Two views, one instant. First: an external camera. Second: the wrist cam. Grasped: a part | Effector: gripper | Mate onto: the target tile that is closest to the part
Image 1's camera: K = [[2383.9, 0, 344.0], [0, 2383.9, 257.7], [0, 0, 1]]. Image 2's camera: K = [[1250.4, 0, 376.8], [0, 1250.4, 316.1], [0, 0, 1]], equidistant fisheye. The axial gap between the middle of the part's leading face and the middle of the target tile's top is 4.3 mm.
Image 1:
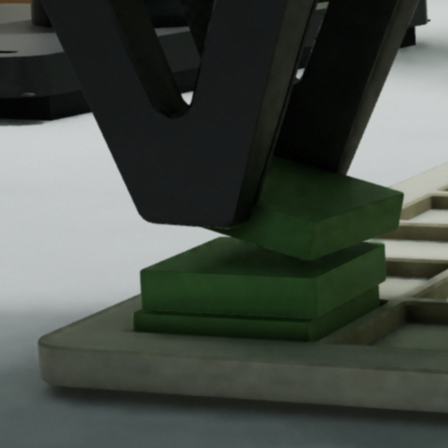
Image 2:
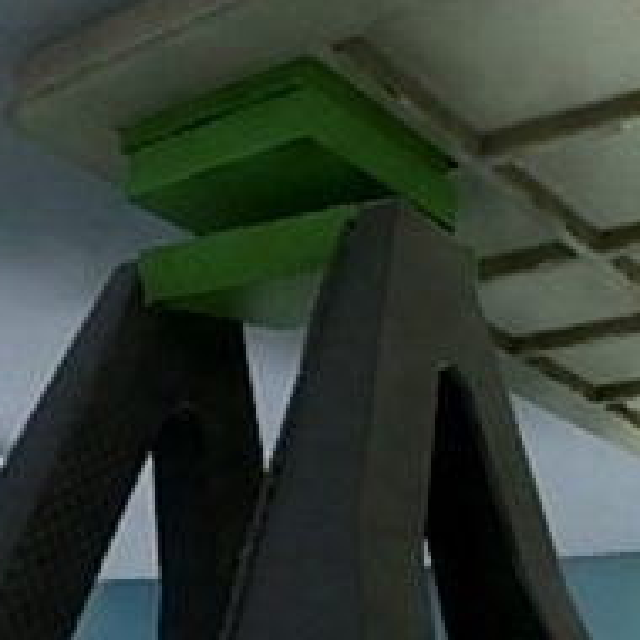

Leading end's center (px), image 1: (274, 220)
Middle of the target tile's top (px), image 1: (264, 255)
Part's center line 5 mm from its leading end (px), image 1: (280, 184)
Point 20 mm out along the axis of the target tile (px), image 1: (258, 106)
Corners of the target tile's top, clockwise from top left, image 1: (136, 270), (218, 235), (387, 241), (315, 277)
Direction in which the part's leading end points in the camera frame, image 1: [-0.16, 0.95, 0.28]
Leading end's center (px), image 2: (311, 249)
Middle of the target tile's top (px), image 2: (290, 215)
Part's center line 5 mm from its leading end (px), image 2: (314, 298)
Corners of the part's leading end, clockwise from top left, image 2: (136, 251), (356, 201), (477, 248), (278, 285)
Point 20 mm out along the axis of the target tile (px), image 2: (276, 401)
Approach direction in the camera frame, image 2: [0.04, -0.94, 0.35]
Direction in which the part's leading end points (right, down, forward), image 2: [-0.07, -0.98, 0.17]
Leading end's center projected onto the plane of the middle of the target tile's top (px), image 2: (314, 210)
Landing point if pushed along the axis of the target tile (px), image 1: (276, 251)
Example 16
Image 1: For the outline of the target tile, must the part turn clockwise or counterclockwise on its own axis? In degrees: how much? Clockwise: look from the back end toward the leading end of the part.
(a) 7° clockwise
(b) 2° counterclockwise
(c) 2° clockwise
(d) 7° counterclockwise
d
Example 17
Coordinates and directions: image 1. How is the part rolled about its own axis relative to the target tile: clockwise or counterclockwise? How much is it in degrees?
7° clockwise
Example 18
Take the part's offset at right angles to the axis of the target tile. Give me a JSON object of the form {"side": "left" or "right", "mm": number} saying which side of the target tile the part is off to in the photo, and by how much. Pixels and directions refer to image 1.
{"side": "right", "mm": 2}
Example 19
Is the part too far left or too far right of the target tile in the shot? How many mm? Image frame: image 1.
Right, 2 mm
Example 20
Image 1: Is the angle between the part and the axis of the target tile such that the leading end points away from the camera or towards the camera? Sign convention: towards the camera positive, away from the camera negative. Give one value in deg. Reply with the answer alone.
-6
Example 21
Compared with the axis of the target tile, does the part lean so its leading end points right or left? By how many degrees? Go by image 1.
11° left
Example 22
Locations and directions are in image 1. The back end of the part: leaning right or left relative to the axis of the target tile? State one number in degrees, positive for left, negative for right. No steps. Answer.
-11
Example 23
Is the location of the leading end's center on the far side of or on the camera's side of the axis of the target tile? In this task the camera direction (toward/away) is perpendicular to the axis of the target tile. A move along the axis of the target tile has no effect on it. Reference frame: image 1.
Far side
